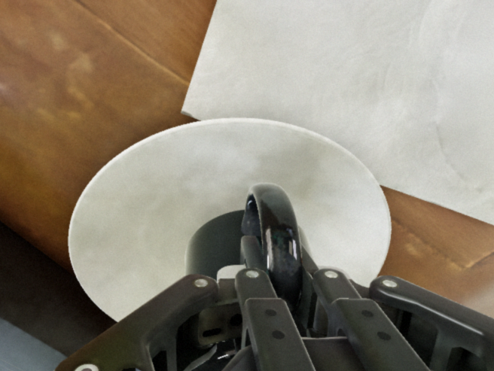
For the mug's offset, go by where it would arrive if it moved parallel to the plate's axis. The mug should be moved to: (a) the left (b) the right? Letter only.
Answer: a

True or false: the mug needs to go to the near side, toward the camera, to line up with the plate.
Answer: False
